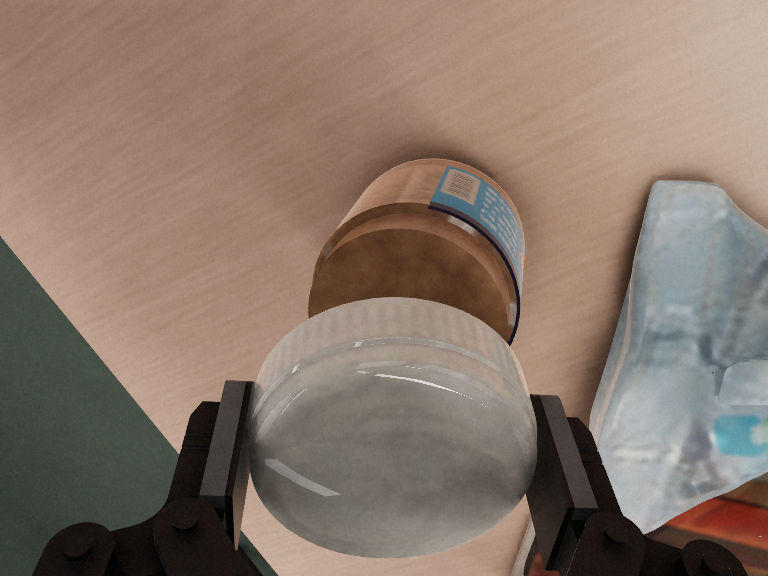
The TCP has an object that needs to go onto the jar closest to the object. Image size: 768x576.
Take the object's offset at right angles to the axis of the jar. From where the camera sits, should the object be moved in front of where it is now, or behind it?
in front

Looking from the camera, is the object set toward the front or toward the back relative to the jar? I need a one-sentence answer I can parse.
It is set toward the back.

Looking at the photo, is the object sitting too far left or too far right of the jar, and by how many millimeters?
Too far right, 3.9 mm

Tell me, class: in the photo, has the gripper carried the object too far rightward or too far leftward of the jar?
It has carried it too far rightward.

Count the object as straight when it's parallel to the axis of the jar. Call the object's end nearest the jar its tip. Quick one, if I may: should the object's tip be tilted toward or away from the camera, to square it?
Away

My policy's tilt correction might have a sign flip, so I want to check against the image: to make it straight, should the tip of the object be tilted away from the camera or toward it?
The tip should be tilted away from the camera.

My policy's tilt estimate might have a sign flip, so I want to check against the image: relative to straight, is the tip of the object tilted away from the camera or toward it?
The tip is tilted toward the camera.

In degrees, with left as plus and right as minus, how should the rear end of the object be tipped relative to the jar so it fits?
+16°

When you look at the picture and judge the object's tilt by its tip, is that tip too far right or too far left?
The tip is too far left.

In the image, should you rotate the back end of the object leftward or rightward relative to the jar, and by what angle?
Leftward, 16°
